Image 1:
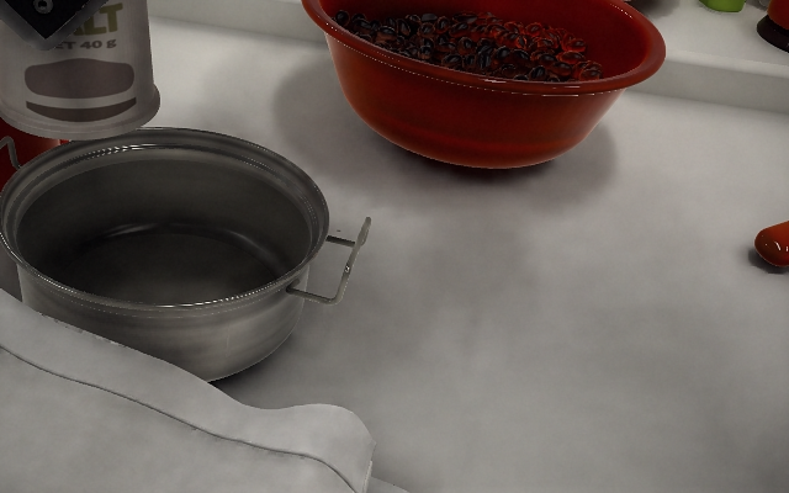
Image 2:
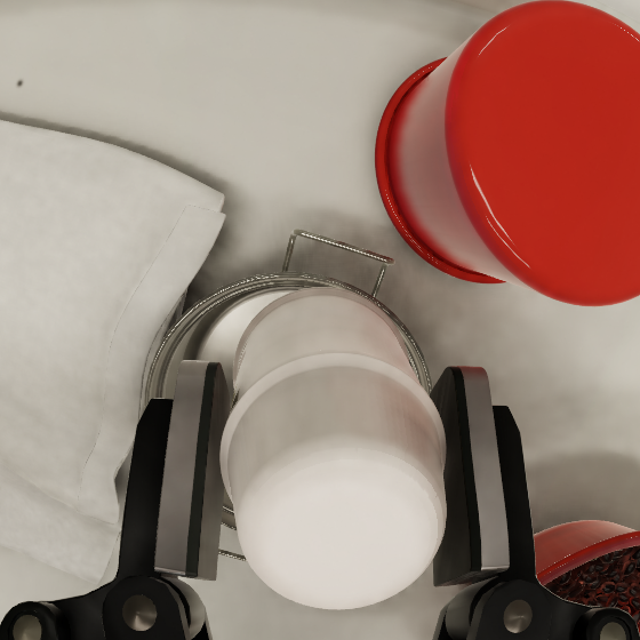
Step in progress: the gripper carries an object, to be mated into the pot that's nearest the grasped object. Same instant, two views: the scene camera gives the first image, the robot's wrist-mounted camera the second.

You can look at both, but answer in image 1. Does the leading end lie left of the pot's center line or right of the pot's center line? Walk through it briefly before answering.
Leading end at (79, 102), pot at (169, 204)
Gap along the axis ≈ 28.0 mm
Pushed straight in, it lands at (84, 183)
Its miss has a component of 83.8 px left
Scale that way ≈ 3.37 px/mm
Offset = 83.8 / 3.37 = 24.9 mm
=> Left

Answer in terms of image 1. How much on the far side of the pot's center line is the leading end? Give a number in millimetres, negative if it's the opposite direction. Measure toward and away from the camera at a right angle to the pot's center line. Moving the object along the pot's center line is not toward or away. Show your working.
Image 1: leading end at (79, 102), pot at (169, 204)
Image 2: leading end at (321, 374), pot at (288, 422)
Let g be the gap along the axis, d the offset away from image 1's camera, and s the offset to the right in image 1
s ≈ -24.8 mm
In image 1 it looks 29.6 mm out along the axis: 0.84 g + 0.55 d + 0.03 s = 29.6
In image 2 it looks 8.1 mm across the axis (right is positive): 0.99 d + 0.17 s = 8.1
Solving: g = 28.0 mm, d = 12.4 mm
=> 12.4

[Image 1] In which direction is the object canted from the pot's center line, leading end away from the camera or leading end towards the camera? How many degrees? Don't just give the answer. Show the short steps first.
Leading end at (79, 102)
20 mm back along its center line: (75, 38)
If it were straight, that would be at (75, 38)
The difference has a component of 0.0 px away from the camera
At about 1.46 px/mm, that's 0.0 / 1.46 = 0.0 mm
Its back end leans asin(0.0 / 20) = 0° that way
=> 0°
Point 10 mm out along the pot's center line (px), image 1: (169, 176)
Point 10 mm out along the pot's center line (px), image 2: (288, 435)
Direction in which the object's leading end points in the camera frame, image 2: [0.06, -0.36, 0.93]
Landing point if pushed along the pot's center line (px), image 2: (317, 345)

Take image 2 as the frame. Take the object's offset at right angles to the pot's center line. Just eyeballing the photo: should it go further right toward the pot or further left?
It should go further left.

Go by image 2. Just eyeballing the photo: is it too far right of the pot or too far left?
It's too far right.
